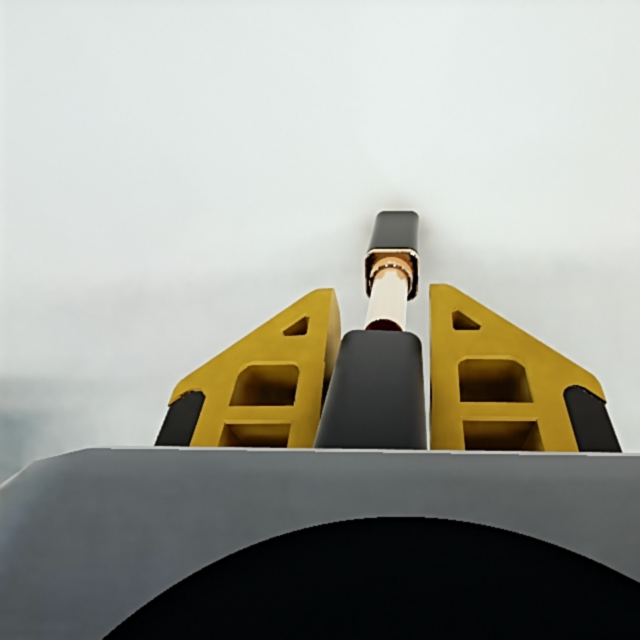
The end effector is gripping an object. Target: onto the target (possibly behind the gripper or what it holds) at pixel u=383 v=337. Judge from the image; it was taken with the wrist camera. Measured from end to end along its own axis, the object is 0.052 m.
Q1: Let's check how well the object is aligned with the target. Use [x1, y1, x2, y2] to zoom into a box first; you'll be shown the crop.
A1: [200, 240, 520, 560]
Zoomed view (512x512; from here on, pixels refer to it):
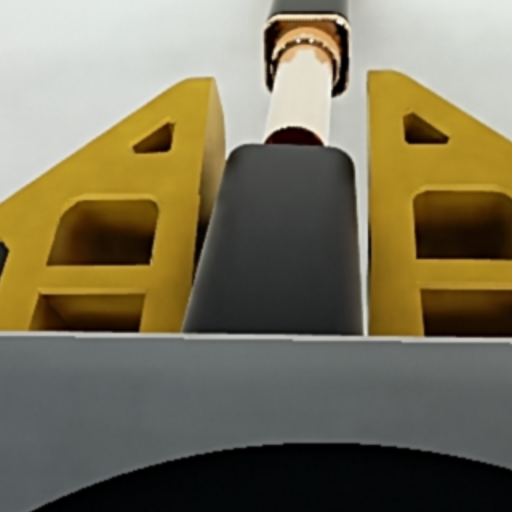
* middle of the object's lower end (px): (288, 204)
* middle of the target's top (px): (293, 155)
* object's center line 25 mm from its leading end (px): (277, 318)
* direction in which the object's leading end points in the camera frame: [0.13, -0.35, 0.93]
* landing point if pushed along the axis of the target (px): (298, 126)
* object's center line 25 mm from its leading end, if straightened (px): (272, 333)

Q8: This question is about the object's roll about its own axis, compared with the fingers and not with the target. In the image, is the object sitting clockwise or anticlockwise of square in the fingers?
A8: clockwise

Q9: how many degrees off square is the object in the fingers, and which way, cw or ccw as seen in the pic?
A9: 3° cw

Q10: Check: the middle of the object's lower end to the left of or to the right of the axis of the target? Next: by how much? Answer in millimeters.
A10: 0 mm

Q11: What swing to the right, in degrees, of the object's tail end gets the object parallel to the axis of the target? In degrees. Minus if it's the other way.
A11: -1

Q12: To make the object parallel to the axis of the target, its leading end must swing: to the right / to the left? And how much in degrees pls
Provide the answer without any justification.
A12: right, 1°

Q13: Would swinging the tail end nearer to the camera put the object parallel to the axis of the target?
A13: no

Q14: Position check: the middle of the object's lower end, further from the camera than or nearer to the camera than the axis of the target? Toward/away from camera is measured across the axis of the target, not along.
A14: nearer

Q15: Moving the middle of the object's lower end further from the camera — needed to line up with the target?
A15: yes
